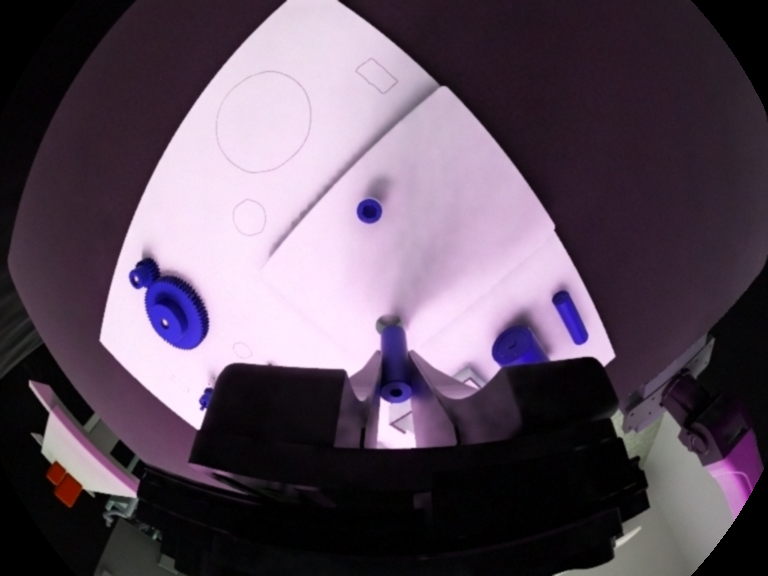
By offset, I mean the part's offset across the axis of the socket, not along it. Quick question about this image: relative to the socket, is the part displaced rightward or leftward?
It's displaced rightward.
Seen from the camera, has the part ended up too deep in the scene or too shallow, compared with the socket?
Too deep
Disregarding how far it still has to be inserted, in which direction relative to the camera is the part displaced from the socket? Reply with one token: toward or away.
away
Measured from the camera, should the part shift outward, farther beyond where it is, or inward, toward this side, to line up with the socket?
Inward
